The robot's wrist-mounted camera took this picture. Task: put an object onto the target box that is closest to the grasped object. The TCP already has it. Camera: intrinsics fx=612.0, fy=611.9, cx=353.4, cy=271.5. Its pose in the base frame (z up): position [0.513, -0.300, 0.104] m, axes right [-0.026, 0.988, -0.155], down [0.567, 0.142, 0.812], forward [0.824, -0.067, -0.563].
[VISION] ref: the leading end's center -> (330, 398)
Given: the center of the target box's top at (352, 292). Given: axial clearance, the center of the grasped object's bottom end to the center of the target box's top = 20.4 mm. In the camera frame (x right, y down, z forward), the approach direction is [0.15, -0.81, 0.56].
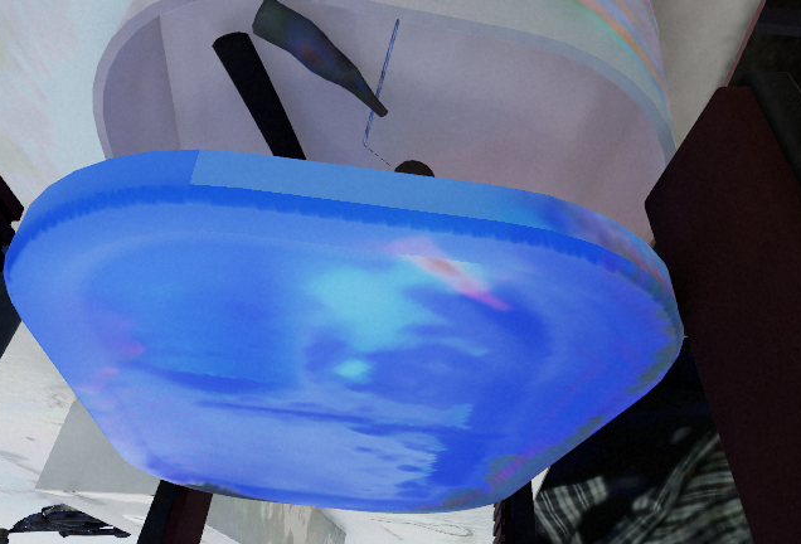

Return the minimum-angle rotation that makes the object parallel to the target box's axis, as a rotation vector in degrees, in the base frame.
[5, -1, 0]
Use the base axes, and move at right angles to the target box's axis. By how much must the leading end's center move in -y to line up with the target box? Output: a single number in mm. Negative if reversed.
-1.2
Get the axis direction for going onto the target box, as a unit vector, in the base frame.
[0.00, 0.00, -1.00]
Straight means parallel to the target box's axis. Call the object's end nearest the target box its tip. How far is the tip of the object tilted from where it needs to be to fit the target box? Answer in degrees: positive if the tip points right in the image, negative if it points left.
-5°
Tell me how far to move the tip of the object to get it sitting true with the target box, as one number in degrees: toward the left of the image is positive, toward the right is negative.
-5°
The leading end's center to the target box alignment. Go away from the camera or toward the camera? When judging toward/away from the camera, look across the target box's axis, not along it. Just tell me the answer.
toward
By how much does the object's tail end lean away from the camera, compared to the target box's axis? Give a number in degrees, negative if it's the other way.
1
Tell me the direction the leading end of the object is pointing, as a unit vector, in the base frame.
[-0.02, -0.08, -1.00]
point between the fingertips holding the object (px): (333, 76)
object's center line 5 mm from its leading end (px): (327, 422)
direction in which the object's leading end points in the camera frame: [0.08, -0.83, 0.55]
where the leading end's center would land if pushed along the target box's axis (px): (346, 312)
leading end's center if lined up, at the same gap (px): (336, 381)
